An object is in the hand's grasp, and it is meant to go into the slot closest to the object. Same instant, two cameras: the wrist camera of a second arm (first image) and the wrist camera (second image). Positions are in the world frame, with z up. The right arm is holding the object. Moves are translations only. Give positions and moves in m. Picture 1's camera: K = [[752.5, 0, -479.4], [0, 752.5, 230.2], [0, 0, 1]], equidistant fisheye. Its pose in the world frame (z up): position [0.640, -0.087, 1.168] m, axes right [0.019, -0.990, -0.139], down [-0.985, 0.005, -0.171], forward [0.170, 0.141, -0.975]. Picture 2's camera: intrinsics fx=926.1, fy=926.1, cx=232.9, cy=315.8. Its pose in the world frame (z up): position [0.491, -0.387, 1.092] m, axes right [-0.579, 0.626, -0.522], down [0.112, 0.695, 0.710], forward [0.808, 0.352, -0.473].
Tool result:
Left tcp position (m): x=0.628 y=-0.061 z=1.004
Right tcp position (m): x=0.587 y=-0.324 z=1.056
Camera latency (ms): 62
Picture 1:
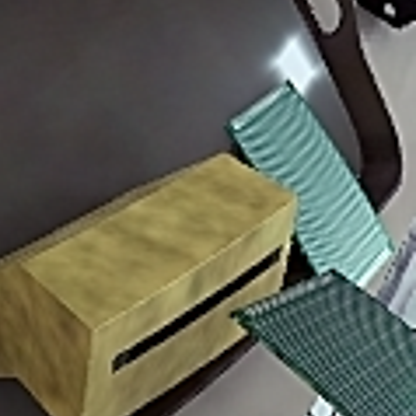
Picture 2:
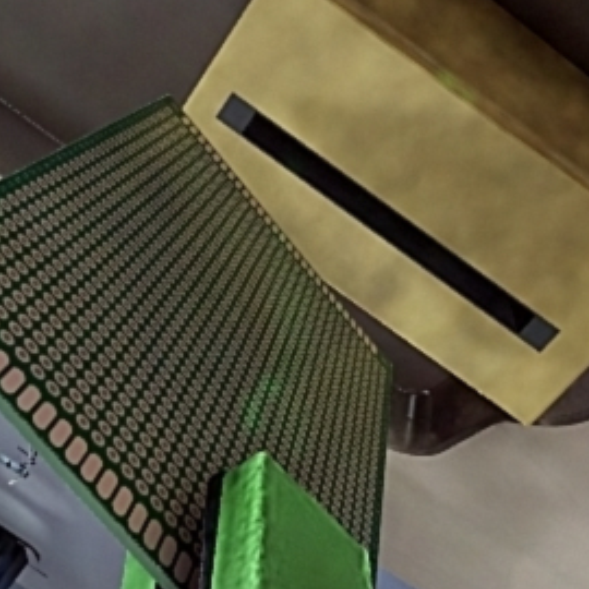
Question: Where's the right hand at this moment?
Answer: x=0.587 y=-0.324 z=1.056

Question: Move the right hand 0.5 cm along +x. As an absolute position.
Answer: x=0.592 y=-0.324 z=1.056
